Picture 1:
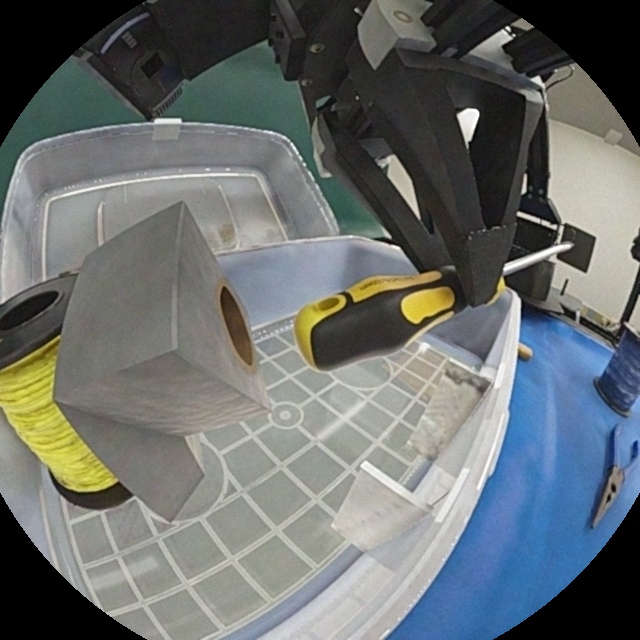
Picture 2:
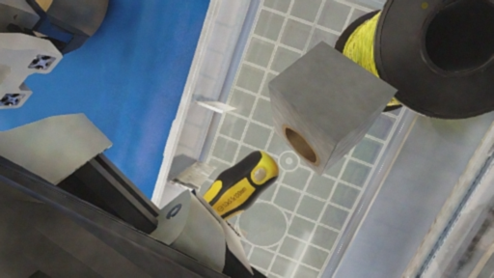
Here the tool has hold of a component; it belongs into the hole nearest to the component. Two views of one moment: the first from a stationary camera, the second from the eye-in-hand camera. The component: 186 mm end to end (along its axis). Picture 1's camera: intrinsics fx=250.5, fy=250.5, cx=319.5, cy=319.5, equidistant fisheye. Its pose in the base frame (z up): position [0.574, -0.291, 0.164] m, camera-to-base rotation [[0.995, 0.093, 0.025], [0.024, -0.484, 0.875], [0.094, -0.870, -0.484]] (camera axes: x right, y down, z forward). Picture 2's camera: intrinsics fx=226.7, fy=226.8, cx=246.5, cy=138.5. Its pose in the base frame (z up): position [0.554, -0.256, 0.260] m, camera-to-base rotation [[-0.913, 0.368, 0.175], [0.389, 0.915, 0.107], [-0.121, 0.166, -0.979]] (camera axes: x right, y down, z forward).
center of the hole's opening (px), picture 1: [237, 325]
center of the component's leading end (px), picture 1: [296, 345]
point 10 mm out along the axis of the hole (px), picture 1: [266, 315]
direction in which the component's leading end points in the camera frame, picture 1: [-0.94, 0.32, -0.09]
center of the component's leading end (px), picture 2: [272, 158]
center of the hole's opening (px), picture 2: [300, 145]
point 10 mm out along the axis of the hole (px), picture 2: [287, 155]
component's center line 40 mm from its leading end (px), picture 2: [224, 199]
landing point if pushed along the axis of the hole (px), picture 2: [290, 143]
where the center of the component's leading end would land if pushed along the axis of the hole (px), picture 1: [253, 360]
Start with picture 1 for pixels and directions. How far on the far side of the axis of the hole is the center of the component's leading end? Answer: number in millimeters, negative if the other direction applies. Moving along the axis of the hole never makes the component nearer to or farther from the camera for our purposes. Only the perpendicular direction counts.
6.3
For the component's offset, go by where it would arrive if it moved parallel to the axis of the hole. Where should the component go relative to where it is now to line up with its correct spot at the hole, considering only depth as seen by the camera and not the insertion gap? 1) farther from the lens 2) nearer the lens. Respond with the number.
2
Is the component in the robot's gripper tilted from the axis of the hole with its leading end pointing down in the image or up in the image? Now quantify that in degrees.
0°
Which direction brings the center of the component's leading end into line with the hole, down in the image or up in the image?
up
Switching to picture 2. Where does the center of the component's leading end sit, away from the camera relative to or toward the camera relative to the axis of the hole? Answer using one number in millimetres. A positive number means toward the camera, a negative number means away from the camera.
-13.4
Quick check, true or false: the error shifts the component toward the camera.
False
